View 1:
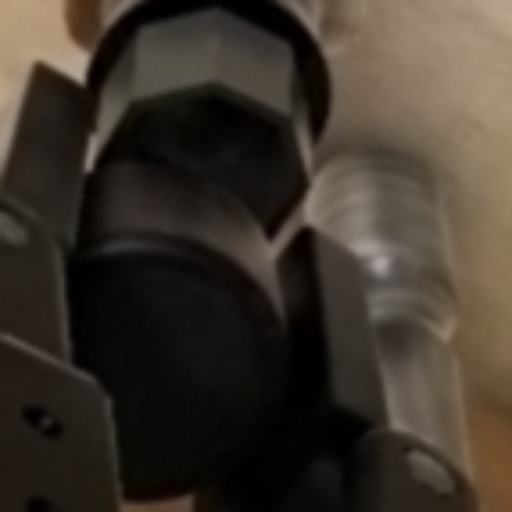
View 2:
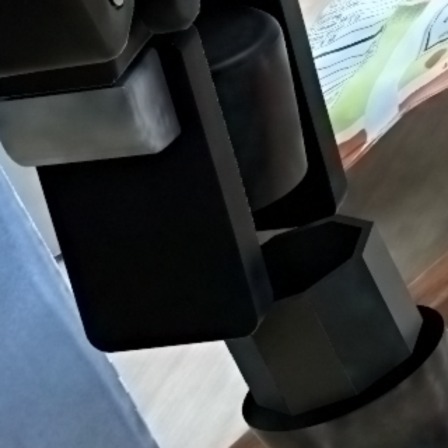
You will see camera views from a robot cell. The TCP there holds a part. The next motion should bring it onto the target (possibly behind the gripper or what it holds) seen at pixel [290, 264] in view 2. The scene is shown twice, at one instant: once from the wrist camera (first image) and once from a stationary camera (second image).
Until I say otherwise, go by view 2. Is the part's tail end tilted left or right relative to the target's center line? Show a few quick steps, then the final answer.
Leading end at (197, 187)
10 mm back along its center line: (179, 110)
If it were straight, that would be at (160, 116)
The difference has a component of 19.6 px right
At about 8.48 px/mm, that's 19.6 / 8.48 = 2.3 mm
Its tail end leans asin(2.3 / 10) = 13° that way, so its leading end points left
Answer: right

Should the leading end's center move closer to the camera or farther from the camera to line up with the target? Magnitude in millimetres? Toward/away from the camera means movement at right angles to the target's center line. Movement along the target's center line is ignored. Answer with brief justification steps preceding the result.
View 2: leading end at (197, 187), target at (290, 264)
View 1: leading end at (140, 289), target at (202, 175)
Let g be the gap along the axis, d the offset away from view 2's camera, and s the offset to the right in view 2
s ≈ -5.6 mm
In view 2 it looks 13.2 mm out along the axis: 0.93 g + 0.37 d = 13.2
In view 1 it looks -5.7 mm across the axis (right is positive): -1.0 d + 0.08 s = -5.7
Solving: g = 12.1 mm, d = 5.3 mm
Answer: closer, 5.3 mm

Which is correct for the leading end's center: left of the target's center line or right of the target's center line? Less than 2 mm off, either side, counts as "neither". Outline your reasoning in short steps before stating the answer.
Leading end at (197, 187), target at (290, 264)
Gap along the axis ≈ 12.2 mm
Pushed straight on, it lands at (241, 272)
Its miss has a component of 46.7 px left
Scale that way ≈ 8.39 px/mm
Offset = 46.7 / 8.39 = 5.6 mm
Answer: left
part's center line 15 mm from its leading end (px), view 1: (139, 361)
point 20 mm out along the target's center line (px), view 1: (198, 301)
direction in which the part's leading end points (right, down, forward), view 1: [0.01, -0.47, 0.88]
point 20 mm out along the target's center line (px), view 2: (217, 123)
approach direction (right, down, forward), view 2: [0.43, 0.83, 0.35]
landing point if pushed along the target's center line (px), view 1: (146, 215)

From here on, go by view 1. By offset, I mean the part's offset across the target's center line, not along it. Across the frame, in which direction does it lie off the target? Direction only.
left

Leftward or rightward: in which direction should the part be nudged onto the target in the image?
Rightward
